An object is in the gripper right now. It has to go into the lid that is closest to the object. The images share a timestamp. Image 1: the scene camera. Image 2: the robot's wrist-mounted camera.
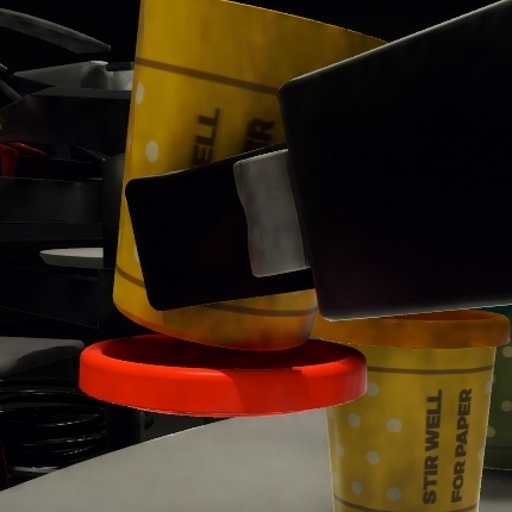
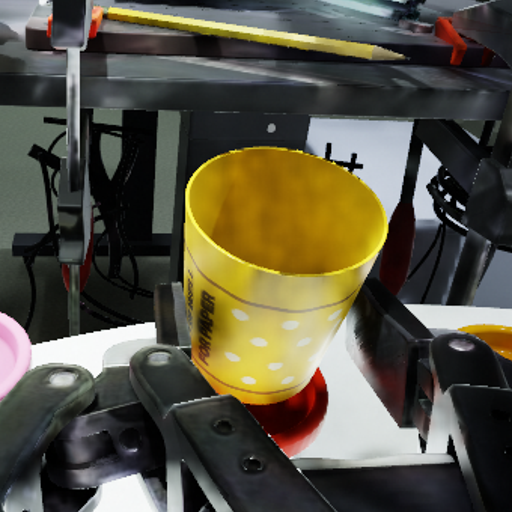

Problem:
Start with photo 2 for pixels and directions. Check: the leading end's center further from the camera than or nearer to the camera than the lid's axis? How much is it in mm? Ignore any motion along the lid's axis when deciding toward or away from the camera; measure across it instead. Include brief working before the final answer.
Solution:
Photo 2: leading end at [249, 350], lid at [237, 376]
Photo 1: leading end at [211, 321], lid at [225, 350]
Let g be the gap along the axis, d the offset away from photo 2's camera, and s the offset to the right in photo 2
s ≈ 2.1 mm
In photo 2 it looks 7.7 mm out along the axis: 0.76 g + 0.65 d = 7.7
In photo 1 it looks 5.4 mm out along the axis: 0.99 g + 0.1 d + 0.09 s = 5.4
Solving: g = 4.6 mm, d = 6.5 mm
So: 6.5 mm further
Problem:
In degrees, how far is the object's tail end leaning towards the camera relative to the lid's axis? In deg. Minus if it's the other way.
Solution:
13
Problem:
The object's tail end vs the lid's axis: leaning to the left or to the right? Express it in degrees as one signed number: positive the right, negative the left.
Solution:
3
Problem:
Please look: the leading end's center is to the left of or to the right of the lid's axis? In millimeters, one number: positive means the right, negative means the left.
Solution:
2.1
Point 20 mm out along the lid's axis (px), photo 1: [226, 239]
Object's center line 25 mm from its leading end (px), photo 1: [238, 190]
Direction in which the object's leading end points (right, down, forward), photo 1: [-0.21, 0.96, 0.19]
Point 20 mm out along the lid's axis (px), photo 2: [246, 319]
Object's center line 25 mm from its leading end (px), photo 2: [264, 292]
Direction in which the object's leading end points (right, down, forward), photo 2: [-0.06, 0.75, 0.66]
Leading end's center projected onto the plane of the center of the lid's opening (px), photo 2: [247, 362]
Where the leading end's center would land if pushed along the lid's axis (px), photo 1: [210, 345]
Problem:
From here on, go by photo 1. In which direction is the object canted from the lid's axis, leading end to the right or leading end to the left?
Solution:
Left
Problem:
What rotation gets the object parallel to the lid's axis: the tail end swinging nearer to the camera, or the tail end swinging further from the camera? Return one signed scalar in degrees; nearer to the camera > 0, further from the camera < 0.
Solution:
-8
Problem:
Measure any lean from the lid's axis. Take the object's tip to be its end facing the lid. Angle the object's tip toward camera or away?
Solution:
toward
